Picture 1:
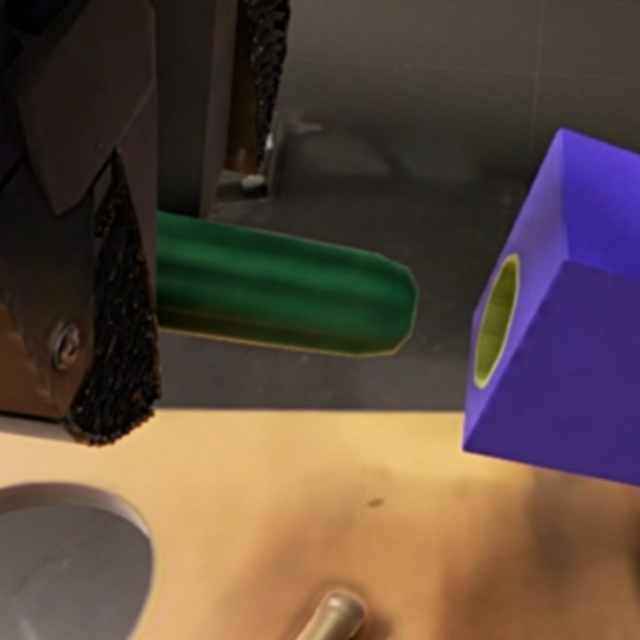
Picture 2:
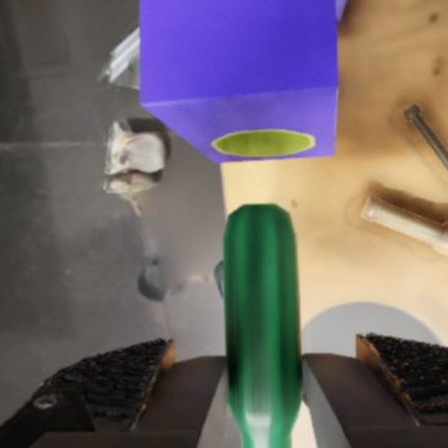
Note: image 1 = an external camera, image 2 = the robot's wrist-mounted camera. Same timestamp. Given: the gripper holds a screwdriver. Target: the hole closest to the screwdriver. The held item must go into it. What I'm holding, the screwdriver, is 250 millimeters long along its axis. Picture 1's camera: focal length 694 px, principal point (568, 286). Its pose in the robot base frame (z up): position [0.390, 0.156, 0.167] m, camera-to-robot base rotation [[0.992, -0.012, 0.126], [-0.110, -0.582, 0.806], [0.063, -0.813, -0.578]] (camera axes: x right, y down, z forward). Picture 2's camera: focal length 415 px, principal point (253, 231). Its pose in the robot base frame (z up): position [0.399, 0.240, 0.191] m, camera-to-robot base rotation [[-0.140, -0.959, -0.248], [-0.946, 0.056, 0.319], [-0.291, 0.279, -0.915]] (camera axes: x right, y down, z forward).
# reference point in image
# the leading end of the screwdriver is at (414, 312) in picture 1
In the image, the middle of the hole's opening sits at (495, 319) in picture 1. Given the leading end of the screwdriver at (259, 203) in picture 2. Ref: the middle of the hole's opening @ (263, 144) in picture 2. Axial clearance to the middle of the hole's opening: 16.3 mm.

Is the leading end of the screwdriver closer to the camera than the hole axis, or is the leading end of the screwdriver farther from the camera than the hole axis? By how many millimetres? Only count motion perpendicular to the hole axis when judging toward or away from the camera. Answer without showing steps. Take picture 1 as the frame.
Farther, 7.0 mm
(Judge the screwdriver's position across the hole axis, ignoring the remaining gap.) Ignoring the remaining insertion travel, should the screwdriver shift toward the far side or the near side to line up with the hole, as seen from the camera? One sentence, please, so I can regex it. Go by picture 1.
It should shift toward the near side.
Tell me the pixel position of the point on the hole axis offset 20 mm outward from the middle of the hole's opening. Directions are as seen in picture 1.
(403, 296)
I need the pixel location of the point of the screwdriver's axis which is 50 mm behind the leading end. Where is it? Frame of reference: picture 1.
(168, 272)
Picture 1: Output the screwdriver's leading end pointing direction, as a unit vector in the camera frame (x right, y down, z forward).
[0.97, 0.17, 0.19]
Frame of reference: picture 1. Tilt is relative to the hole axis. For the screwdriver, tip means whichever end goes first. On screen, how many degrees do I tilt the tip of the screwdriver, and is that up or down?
5°, down
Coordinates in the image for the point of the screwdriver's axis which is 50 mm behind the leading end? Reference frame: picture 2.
(264, 361)
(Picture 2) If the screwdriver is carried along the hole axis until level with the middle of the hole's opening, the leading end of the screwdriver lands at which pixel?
(257, 151)
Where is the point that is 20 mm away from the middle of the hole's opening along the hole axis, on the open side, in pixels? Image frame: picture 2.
(265, 213)
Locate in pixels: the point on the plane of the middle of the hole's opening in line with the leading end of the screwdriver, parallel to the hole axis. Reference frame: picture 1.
(486, 330)
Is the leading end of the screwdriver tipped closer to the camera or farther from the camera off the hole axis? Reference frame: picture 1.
Closer
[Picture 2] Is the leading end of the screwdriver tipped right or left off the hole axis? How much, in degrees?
0°
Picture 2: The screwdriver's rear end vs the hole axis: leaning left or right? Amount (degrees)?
0°
